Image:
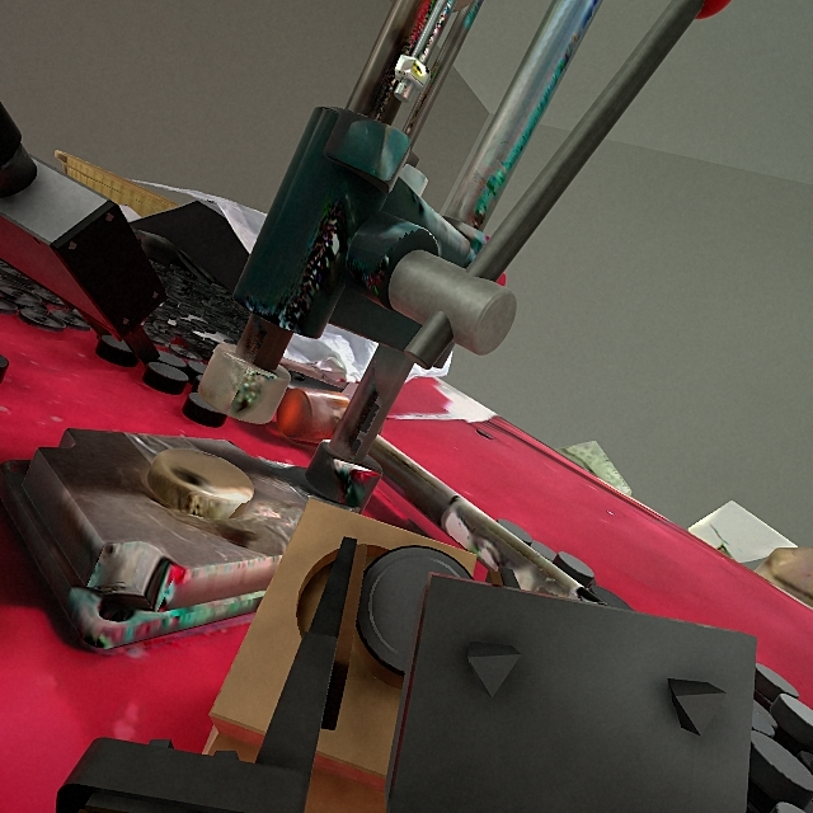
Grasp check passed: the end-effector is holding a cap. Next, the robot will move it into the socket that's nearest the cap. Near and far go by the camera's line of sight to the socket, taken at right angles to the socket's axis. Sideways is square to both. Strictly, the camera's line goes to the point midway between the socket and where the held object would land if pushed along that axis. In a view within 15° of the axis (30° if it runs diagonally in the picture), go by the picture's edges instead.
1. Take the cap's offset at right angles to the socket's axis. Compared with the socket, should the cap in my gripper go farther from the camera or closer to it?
It should go farther from the camera.
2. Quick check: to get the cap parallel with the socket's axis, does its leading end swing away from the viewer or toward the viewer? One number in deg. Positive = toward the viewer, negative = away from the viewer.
-1
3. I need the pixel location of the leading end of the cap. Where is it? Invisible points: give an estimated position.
[411, 624]
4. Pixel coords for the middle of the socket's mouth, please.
[364, 606]
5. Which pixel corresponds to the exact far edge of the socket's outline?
[390, 550]
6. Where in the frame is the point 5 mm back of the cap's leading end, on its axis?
[414, 618]
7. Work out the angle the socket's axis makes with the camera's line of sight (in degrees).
20
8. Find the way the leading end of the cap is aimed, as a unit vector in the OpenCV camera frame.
[-0.16, 0.64, 0.75]
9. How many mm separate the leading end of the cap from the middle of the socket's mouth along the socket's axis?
5.5 mm
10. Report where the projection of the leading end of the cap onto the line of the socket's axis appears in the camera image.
[366, 599]
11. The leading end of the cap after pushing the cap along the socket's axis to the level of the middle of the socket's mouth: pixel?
[408, 630]
